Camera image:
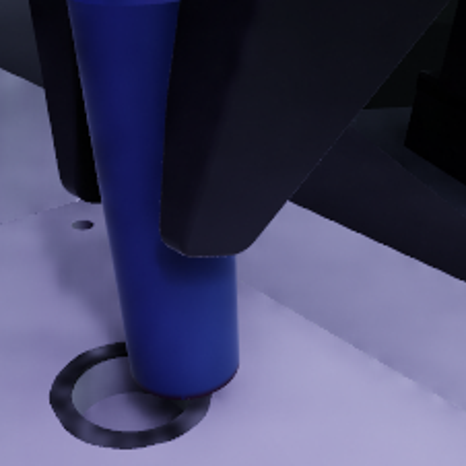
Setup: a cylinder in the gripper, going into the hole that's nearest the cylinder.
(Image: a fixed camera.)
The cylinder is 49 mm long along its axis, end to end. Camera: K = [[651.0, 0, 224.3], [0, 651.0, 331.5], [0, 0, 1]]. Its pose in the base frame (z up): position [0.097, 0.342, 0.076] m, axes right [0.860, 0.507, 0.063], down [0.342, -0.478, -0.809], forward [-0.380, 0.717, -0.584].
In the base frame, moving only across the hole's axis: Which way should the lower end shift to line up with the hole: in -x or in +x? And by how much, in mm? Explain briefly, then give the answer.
Move right ≈ -7.4 mm, along [0.82, 0.57, 0.00]
Move away from the camera ≈ -3.4 mm, along [-0.57, 0.82, 0.00]
x: -7.4 × 0.82 + -3.4 × -0.57 = -4.1 mm
So: -x, 4.1 mm

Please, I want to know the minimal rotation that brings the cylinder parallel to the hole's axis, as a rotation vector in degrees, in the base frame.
[-5, 4, 0]

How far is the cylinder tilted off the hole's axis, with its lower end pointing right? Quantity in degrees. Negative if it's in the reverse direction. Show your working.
Lower end at (185, 364)
30 mm back along its center line: (165, 167)
If it were straight, that would be at (192, 163)
The difference has a component of 27.8 px left
At about 8.67 px/mm, that's 27.8 / 8.67 = 3.2 mm
Its upper end leans asin(3.2 / 30) = 6° that way, so its lower end points right
So: +6

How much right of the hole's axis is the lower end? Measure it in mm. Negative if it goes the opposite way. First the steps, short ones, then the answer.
Lower end at (185, 364), hole at (132, 389)
Gap along the axis ≈ 1.6 mm
Pushed straight in, it lands at (185, 373)
Its miss has a component of 52.4 px right
Scale that way ≈ 7.07 px/mm
Offset = 52.4 / 7.07 = 7.4 mm
So: +7.4

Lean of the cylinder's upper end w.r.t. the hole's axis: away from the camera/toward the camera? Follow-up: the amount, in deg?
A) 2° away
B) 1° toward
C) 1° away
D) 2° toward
D

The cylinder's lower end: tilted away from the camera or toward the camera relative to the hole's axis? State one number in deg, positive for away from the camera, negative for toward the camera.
+2

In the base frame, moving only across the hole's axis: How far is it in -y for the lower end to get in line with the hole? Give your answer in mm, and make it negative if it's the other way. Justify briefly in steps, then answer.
Move right ≈ -7.4 mm, along [0.82, 0.57, 0.00]
Move away from the camera ≈ -3.4 mm, along [-0.57, 0.82, 0.00]
y: -7.4 × 0.57 + -3.4 × 0.82 = -7.0 mm
So: +7.0

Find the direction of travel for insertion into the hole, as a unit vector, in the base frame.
[0.00, 0.00, -1.00]

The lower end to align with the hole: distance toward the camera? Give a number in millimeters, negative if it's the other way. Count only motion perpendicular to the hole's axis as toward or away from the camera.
+3.4

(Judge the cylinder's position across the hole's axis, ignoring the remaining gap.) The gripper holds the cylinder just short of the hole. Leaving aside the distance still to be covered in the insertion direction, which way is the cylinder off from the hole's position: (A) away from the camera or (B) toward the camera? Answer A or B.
A

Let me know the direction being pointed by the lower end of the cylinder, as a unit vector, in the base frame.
[0.07, 0.08, -0.99]

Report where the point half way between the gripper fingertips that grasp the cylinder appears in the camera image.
(163, 228)

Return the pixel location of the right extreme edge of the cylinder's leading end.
(239, 360)

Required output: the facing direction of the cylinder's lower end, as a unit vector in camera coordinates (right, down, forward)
[0.04, 0.79, 0.61]
